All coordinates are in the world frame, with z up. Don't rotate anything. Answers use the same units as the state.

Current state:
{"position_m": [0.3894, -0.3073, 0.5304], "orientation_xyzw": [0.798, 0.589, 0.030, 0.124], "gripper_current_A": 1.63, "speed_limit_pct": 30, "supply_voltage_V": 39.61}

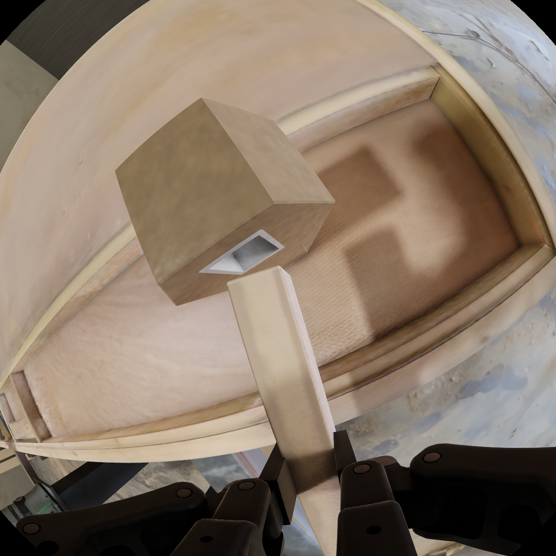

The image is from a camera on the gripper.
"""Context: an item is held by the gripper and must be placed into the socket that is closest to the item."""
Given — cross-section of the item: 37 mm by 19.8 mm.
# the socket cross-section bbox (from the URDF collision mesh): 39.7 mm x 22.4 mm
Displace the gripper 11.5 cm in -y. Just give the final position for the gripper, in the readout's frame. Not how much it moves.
[0.3894, -0.4223, 0.5304]
